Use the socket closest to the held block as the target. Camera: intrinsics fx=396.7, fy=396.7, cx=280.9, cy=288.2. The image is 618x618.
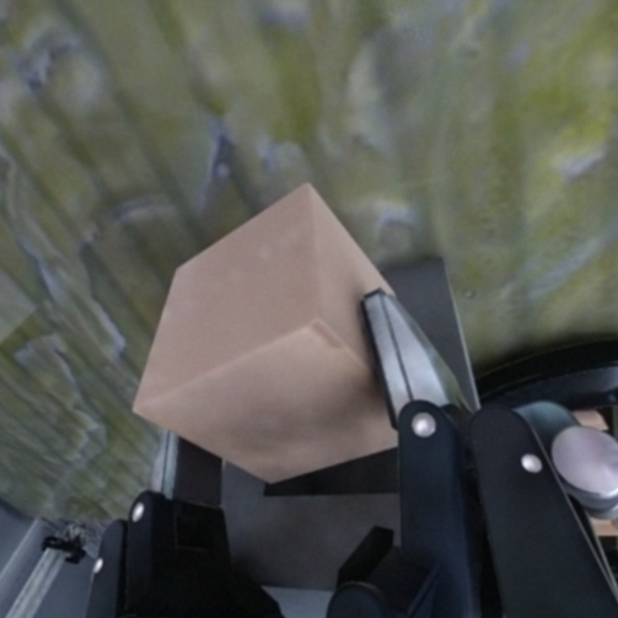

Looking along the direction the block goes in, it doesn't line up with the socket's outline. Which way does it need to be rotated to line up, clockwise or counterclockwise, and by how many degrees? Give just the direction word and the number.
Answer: clockwise 6
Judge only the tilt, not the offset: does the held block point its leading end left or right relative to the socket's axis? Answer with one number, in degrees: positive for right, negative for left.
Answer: +14
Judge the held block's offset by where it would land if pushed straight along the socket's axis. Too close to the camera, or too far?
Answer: Too far.
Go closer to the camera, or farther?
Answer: Closer.
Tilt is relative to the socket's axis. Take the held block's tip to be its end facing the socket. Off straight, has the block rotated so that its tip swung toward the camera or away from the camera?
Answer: Away from the camera
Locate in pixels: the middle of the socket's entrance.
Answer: (351, 414)
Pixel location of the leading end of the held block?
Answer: (336, 382)
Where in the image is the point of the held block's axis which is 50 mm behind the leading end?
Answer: (249, 307)
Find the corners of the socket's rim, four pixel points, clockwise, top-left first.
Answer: (291, 366), (427, 343), (447, 491), (262, 496)
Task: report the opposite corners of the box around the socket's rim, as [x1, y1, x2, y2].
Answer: [262, 343, 447, 496]
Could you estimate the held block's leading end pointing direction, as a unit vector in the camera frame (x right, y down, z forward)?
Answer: [0.60, 0.59, 0.54]
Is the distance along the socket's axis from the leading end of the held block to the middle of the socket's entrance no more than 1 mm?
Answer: no
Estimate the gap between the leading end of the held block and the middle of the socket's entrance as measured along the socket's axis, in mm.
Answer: 14.9 mm
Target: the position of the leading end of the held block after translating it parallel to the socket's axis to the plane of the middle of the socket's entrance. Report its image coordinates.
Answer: (349, 407)
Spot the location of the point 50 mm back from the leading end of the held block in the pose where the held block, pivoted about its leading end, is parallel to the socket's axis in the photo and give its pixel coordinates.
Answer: (280, 279)
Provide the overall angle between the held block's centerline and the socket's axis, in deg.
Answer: 15°
